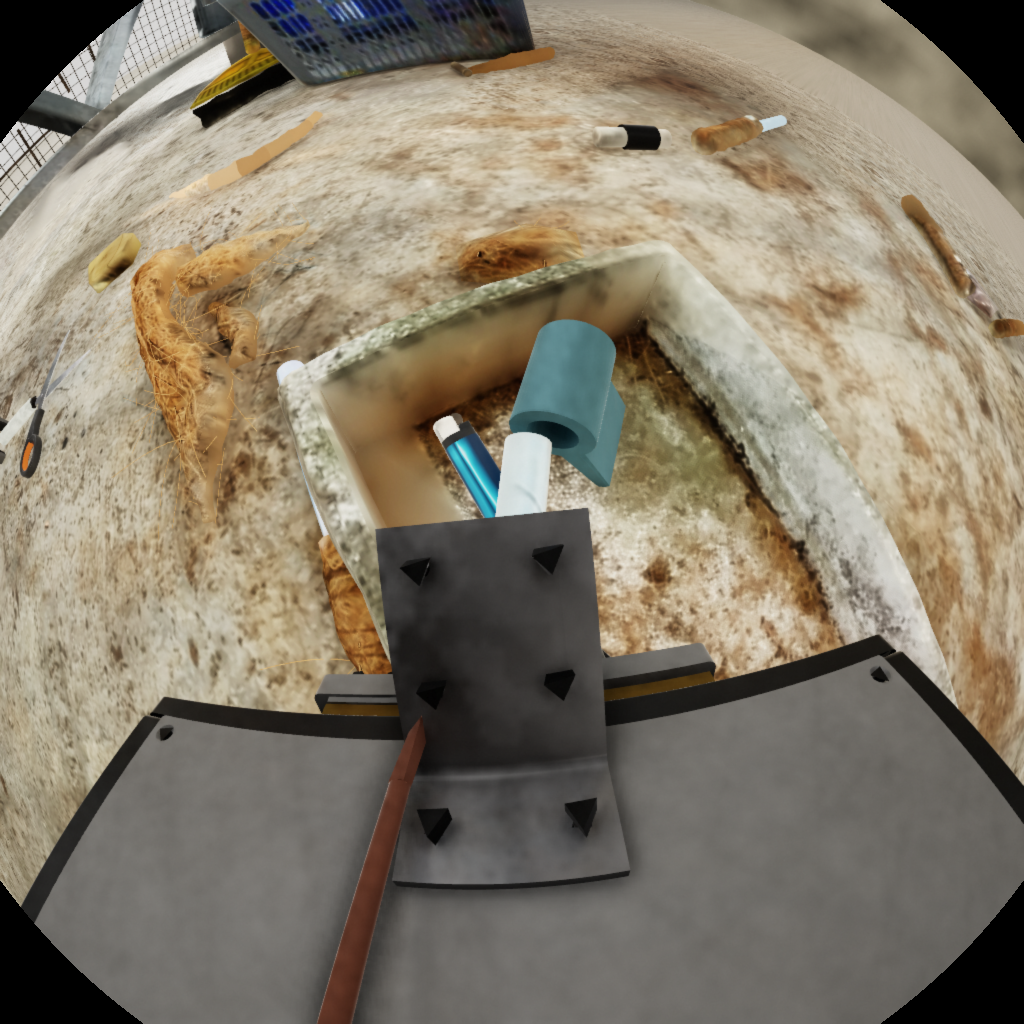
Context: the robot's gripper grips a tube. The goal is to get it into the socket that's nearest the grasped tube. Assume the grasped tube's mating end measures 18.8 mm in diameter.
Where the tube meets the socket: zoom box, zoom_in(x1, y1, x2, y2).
zoom_in(460, 390, 600, 530)
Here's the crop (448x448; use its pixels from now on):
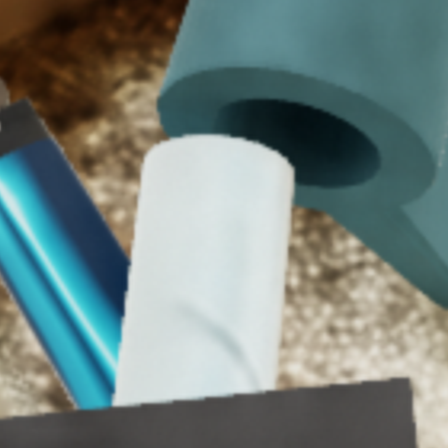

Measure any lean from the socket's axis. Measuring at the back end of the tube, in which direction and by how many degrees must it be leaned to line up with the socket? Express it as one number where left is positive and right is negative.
+10°

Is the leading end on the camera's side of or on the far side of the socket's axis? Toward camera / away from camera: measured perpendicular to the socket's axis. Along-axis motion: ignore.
Far side

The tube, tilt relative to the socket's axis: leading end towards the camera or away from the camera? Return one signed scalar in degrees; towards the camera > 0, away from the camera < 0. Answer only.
0

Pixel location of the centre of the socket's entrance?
(295, 145)

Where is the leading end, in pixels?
(219, 167)

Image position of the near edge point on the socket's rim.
(308, 105)

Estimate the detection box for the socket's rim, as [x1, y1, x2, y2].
[210, 98, 381, 188]

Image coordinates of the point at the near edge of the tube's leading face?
(226, 134)

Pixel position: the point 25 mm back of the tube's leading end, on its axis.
(199, 356)

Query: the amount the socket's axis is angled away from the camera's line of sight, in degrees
63°

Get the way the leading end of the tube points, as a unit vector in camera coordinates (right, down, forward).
[0.11, -0.96, 0.26]

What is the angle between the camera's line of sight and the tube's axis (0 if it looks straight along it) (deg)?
65°

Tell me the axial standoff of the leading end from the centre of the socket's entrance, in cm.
0.40 cm

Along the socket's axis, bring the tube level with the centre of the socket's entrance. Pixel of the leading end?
(227, 139)

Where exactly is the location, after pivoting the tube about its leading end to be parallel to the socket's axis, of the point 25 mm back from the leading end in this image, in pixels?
(165, 349)

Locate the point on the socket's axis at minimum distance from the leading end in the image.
(287, 173)
